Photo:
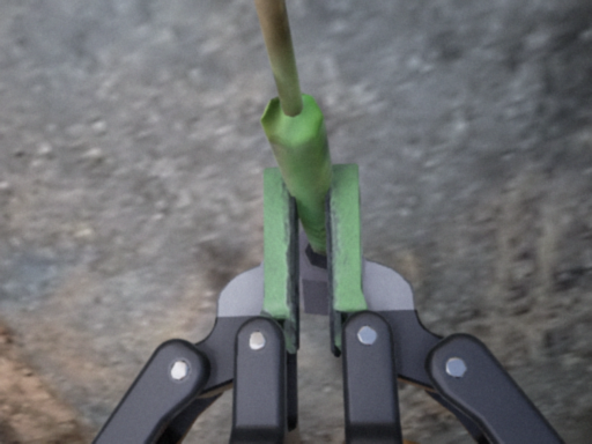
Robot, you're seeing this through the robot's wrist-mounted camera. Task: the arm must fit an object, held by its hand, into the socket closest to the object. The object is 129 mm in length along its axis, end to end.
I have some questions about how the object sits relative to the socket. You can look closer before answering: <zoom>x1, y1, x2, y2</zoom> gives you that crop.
<zoom>260, 150, 430, 320</zoom>
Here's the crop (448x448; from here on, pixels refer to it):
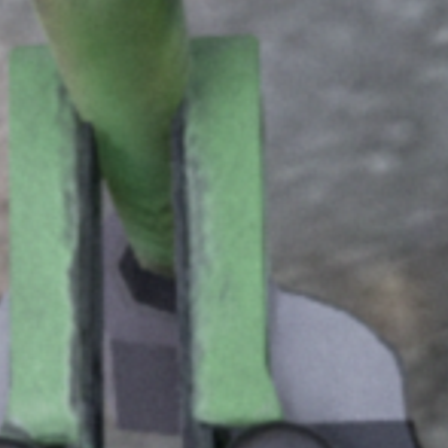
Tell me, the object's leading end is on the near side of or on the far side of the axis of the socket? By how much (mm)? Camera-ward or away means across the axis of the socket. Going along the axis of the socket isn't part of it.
3.2 mm to the far side
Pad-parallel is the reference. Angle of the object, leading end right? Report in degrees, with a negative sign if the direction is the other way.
0
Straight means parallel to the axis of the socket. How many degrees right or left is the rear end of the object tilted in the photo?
4° left.
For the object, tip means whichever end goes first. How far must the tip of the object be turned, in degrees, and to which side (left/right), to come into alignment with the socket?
4 degrees, left
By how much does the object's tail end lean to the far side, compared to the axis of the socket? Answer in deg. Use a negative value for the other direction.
-13
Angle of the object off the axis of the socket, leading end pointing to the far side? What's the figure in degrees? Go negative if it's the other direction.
13
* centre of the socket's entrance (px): (170, 265)
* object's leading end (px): (173, 237)
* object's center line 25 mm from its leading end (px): (159, 183)
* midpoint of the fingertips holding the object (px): (137, 90)
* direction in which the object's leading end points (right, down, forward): [0.13, 0.30, 0.94]
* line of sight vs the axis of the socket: 27°
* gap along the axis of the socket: 2.5 mm
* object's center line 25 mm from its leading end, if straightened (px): (174, 144)
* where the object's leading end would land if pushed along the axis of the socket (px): (173, 245)
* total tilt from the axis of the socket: 13°
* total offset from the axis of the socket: 3.2 mm
